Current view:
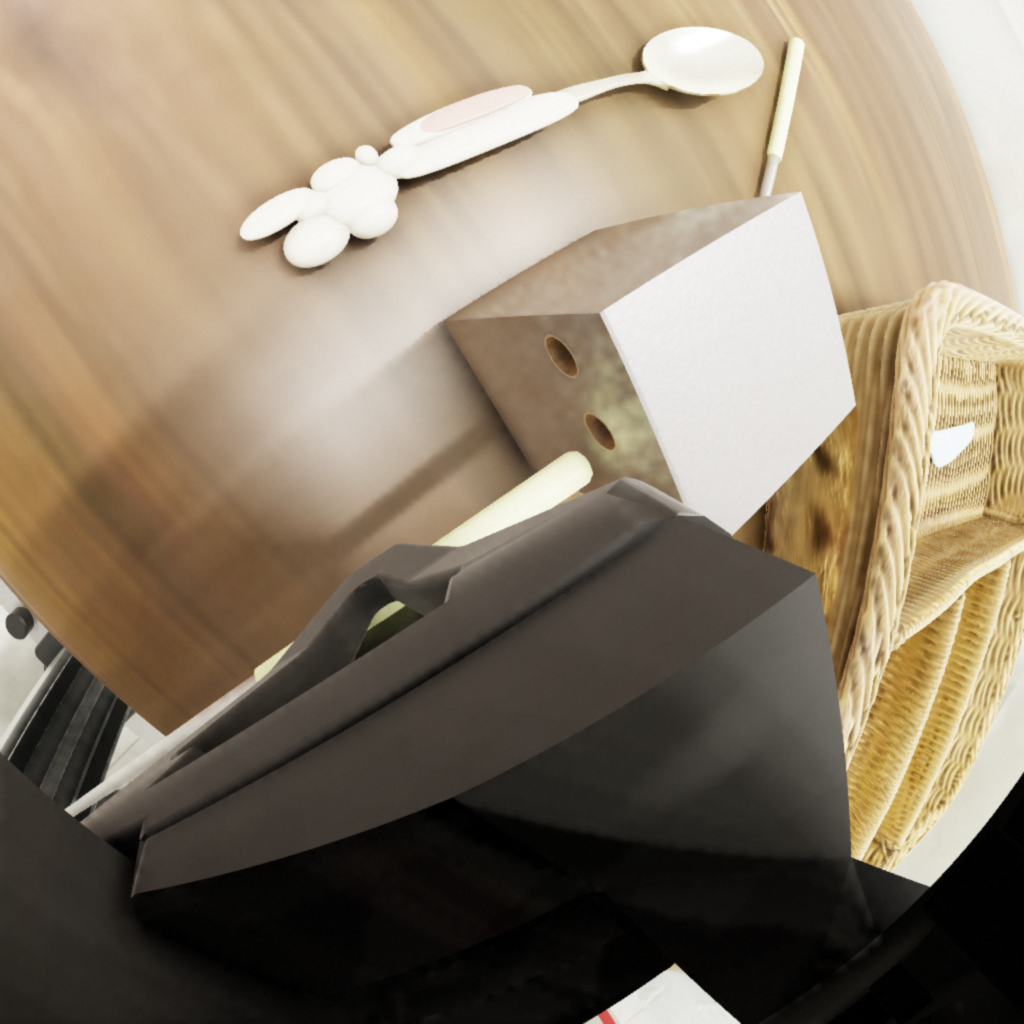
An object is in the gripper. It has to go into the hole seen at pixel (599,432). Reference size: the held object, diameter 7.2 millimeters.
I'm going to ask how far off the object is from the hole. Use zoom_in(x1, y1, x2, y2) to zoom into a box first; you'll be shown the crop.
zoom_in(440, 380, 660, 600)
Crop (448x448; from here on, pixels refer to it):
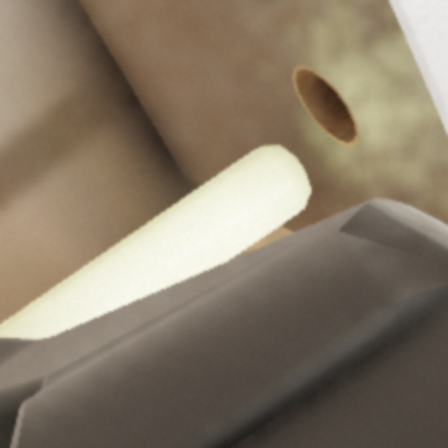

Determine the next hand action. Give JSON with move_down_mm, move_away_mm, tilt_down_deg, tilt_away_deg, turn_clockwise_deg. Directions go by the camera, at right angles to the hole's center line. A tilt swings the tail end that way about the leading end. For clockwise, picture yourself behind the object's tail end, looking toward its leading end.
{"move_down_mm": -2.8, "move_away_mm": -8.0, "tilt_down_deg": 4, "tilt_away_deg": -5, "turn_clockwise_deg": 0}

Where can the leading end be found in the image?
(298, 166)

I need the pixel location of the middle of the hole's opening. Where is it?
(325, 106)

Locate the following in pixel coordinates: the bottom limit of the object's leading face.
(317, 195)

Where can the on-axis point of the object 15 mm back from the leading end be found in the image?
(169, 254)

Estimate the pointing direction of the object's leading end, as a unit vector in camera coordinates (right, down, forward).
[0.83, -0.56, 0.06]

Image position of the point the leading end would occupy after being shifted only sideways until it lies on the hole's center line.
(301, 124)

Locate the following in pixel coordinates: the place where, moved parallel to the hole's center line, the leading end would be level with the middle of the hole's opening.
(320, 149)
